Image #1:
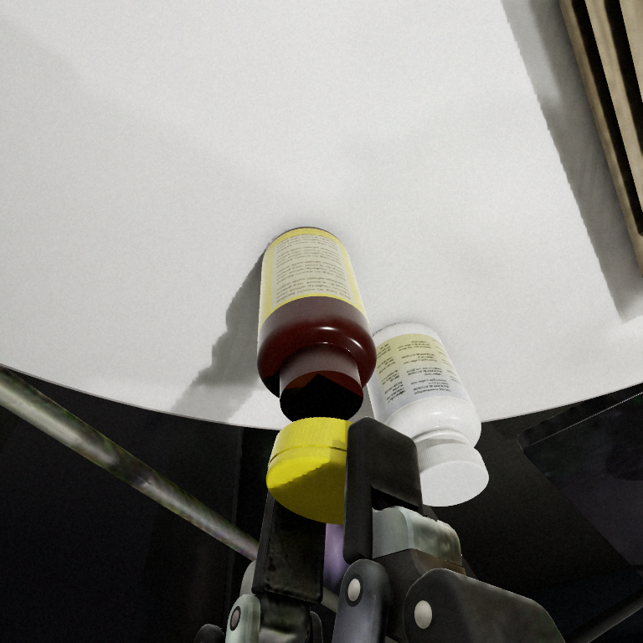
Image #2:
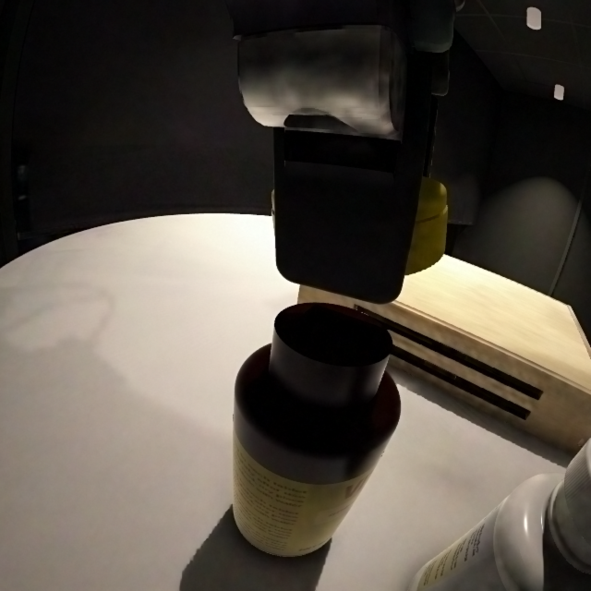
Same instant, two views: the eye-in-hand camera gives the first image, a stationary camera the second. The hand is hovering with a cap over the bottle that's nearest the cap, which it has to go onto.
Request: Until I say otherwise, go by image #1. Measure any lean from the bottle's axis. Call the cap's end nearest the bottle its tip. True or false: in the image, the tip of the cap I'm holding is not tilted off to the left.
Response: True
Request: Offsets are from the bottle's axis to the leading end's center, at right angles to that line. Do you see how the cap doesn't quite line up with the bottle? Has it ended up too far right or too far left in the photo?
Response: It's ended up too far right.
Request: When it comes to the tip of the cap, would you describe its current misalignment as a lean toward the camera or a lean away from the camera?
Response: Toward
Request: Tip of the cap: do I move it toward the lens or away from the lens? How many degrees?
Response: Away from the lens, 2°
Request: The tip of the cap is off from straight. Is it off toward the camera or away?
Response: toward
